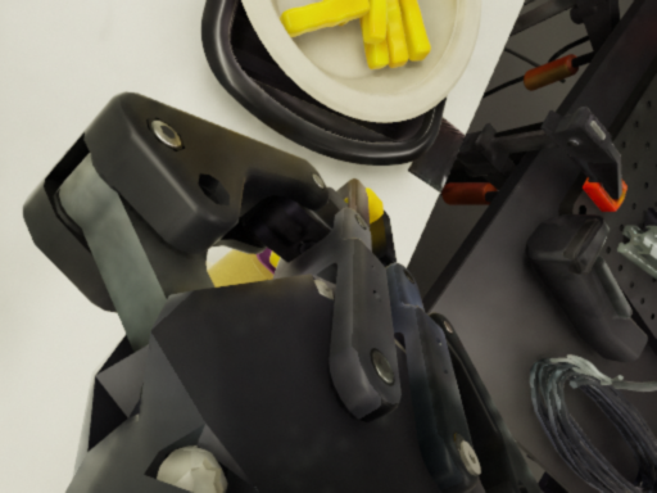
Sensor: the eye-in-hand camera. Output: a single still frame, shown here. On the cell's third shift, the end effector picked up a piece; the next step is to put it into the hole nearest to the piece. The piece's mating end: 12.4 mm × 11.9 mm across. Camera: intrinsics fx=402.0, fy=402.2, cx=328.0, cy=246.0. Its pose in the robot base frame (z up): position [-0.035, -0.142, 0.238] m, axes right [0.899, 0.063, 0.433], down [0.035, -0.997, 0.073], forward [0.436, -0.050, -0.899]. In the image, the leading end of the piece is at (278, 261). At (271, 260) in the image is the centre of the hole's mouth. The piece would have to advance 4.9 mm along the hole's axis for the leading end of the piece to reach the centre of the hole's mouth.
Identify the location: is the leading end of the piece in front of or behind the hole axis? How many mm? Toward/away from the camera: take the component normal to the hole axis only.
5.6 mm in front
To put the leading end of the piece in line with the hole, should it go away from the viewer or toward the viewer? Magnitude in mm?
5.6 mm away
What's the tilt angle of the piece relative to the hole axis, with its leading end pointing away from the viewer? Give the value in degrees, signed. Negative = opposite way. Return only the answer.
+12
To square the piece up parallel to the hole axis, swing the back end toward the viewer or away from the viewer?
away
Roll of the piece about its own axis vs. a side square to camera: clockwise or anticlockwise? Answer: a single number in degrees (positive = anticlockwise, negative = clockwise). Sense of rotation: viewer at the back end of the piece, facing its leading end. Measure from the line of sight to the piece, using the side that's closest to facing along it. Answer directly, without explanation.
+28
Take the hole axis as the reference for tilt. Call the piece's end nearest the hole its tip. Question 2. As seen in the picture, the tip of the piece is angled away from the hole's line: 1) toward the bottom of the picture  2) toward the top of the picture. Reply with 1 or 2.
2
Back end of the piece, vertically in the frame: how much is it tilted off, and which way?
4°, down
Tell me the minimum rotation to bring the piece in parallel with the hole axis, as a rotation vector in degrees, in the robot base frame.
[-10, 8, 0]
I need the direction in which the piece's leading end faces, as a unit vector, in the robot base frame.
[-0.44, -0.51, -0.74]
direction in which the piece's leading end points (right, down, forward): [-0.75, 0.44, 0.50]
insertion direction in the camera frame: [-0.77, 0.56, 0.31]
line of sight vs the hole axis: 64 deg
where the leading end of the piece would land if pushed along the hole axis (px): (269, 267)
